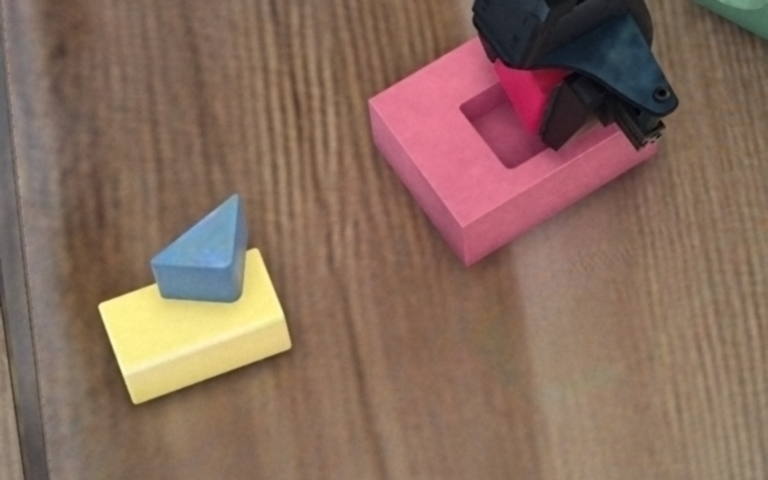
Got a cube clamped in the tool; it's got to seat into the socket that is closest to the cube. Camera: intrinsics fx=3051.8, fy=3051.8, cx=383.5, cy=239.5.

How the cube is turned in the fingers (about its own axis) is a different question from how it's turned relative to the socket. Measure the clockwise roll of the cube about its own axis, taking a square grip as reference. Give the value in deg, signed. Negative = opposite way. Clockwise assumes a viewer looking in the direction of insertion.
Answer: +10

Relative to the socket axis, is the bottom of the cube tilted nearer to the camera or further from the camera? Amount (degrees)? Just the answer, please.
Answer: 2 degrees further

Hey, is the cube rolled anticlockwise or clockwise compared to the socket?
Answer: Clockwise

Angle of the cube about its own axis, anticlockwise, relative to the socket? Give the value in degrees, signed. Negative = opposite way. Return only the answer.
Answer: -7

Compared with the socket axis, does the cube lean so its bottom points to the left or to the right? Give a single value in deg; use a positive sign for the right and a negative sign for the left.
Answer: -12

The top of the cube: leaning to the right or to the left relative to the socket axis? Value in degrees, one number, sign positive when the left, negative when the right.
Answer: -12

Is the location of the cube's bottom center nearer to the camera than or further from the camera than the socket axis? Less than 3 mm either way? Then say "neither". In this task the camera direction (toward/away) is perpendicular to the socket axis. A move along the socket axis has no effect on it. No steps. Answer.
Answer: Further

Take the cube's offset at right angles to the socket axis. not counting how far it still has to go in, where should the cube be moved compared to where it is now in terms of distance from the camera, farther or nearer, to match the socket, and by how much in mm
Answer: nearer, 8.4 mm

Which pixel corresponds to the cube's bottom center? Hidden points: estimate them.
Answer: (547, 88)

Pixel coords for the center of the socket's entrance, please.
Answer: (521, 116)

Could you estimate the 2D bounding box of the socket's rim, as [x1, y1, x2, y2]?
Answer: [457, 60, 585, 172]

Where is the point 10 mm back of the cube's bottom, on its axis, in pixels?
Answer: (553, 75)

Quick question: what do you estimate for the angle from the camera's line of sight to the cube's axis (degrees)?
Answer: 29

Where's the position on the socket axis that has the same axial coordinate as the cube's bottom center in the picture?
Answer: (521, 110)

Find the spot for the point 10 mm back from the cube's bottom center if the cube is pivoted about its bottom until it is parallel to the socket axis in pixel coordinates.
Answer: (547, 74)

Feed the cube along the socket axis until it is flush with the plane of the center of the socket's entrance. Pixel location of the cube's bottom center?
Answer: (547, 94)
